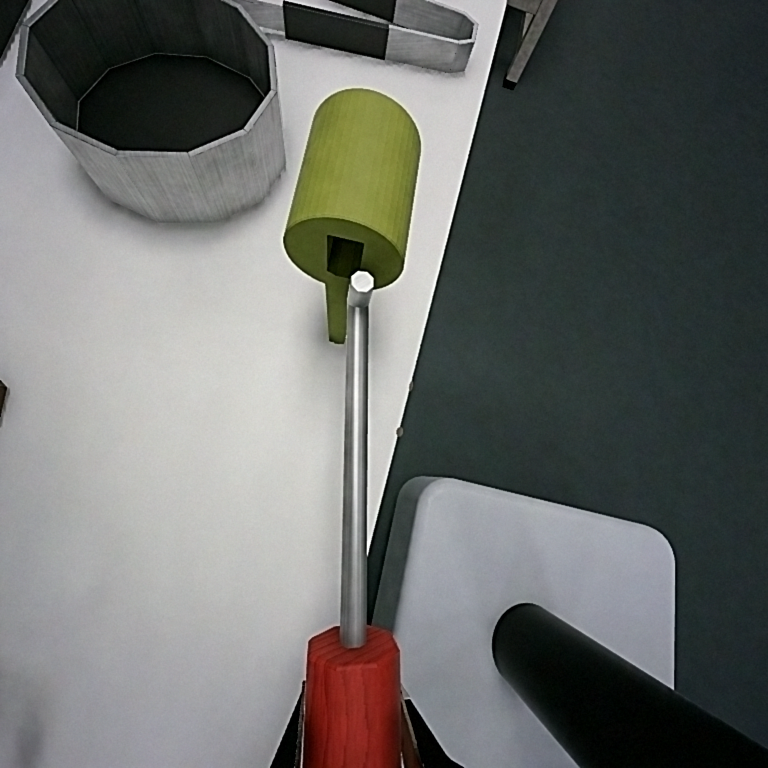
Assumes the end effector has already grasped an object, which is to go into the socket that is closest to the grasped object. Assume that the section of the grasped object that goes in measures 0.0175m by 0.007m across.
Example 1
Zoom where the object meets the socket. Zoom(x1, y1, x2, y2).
zoom(170, 190, 520, 540)
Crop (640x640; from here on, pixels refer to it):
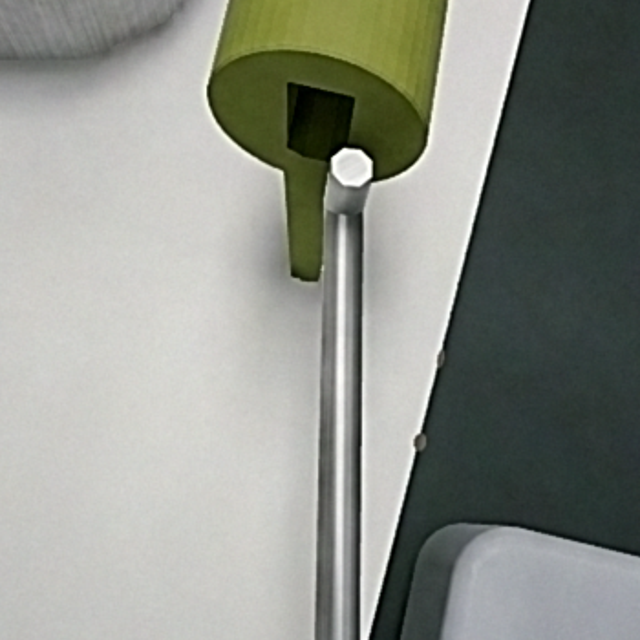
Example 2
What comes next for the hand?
Tilt the object's rear end 9° left, pivoting on its leading end. Move the object 6.4 mm left and 3.3 mm to the near side. Then guide it straight in.
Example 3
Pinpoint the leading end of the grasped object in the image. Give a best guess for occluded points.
(346, 174)
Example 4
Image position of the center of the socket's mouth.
(318, 127)
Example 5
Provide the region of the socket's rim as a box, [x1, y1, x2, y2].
[286, 82, 354, 162]
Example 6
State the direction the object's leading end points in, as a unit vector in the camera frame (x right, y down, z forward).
[0.00, -0.97, 0.24]
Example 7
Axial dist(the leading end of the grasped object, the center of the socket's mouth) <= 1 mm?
No
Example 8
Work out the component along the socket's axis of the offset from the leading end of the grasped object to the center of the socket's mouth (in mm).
5.7 mm
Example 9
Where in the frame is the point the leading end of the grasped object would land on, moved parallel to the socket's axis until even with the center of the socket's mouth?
(351, 145)
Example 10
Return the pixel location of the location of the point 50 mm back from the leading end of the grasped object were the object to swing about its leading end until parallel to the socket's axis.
(295, 454)
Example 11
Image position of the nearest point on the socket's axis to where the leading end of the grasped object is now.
(312, 156)
